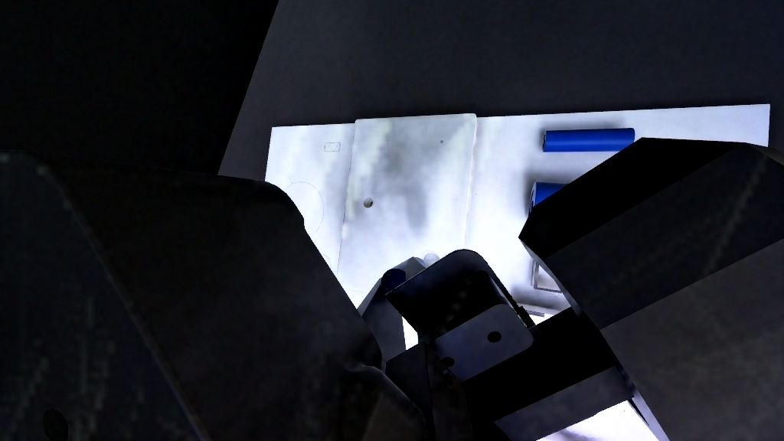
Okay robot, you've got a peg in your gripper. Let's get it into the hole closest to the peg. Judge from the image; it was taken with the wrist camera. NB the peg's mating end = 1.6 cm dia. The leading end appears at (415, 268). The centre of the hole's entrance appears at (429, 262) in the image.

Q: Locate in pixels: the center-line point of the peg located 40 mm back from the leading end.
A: (399, 280)
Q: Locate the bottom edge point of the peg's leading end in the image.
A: (415, 280)
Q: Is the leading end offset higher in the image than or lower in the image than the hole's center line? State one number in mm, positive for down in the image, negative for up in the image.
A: 2.1
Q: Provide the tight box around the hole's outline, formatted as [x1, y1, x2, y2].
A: [419, 251, 440, 273]
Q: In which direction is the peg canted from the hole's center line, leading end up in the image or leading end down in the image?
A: up
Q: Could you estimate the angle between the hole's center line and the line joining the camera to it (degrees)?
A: 13 degrees
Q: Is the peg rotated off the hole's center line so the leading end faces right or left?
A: left
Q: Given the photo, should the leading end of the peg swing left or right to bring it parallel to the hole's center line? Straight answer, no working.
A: right
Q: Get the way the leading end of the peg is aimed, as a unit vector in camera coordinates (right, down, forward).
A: [0.29, 0.01, 0.96]
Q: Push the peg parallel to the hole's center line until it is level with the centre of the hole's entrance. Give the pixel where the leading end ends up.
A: (426, 265)
